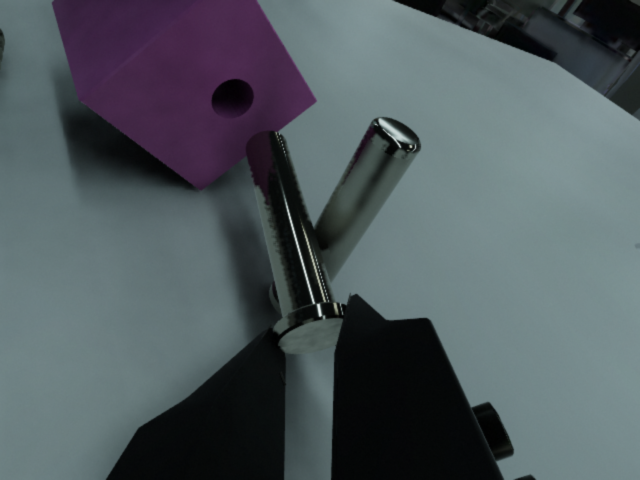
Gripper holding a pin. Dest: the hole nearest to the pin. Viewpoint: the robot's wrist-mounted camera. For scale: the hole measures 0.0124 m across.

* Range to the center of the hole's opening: 12.7 cm
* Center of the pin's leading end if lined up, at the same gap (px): (251, 128)
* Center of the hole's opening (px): (233, 99)
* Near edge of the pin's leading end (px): (257, 130)
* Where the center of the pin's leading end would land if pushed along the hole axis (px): (247, 116)
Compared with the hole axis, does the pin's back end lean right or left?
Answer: Left
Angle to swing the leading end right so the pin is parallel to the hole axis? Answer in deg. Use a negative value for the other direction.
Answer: -12
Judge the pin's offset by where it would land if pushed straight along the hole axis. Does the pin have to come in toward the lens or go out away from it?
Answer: in
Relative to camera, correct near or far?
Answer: Near
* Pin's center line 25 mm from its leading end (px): (283, 212)
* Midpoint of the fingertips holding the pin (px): (314, 322)
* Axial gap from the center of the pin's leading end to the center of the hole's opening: 14 mm
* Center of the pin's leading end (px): (265, 145)
